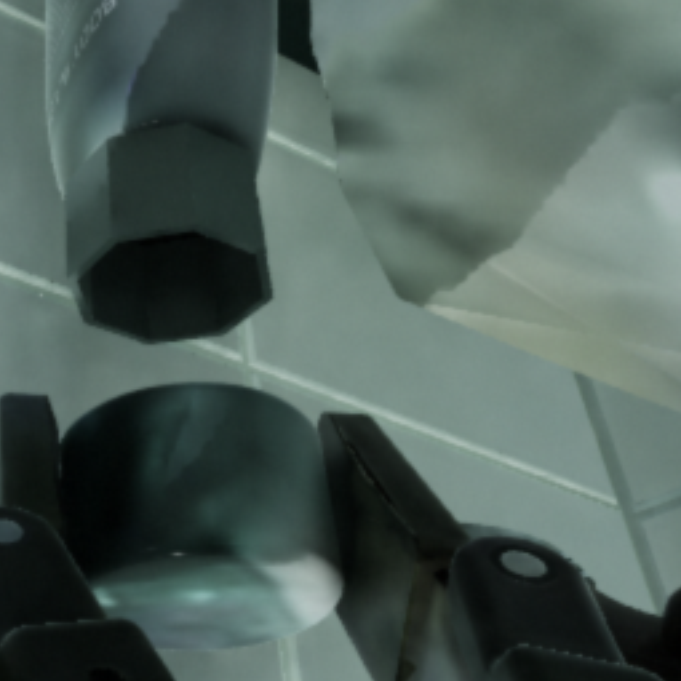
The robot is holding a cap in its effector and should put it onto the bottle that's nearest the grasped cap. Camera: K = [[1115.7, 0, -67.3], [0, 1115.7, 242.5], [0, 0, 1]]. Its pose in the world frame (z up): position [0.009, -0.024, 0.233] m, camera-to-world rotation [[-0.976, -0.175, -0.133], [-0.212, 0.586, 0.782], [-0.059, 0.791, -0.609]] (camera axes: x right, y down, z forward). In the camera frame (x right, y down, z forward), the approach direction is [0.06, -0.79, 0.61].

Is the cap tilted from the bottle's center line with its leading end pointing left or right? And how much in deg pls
0°
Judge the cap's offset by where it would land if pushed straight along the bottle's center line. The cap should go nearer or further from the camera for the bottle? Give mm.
Nearer, 2.5 mm.
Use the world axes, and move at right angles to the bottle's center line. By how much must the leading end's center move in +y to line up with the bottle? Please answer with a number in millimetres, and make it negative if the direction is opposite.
-2.3
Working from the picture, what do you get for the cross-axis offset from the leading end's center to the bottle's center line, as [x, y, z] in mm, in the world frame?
[1.0, -2.3, 0.0]
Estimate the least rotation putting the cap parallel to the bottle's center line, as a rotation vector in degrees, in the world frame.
[0, 0, 0]
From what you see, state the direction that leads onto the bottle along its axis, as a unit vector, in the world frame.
[0.00, 0.00, -1.00]
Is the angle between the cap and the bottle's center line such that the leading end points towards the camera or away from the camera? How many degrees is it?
0°
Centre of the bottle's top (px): [171, 289]
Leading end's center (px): [184, 442]
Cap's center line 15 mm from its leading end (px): [194, 545]
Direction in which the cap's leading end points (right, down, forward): [0.05, -0.79, 0.61]
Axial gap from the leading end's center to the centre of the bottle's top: 24.5 mm
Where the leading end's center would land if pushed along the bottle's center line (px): [172, 298]
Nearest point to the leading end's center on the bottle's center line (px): [184, 434]
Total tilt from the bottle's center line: 1°
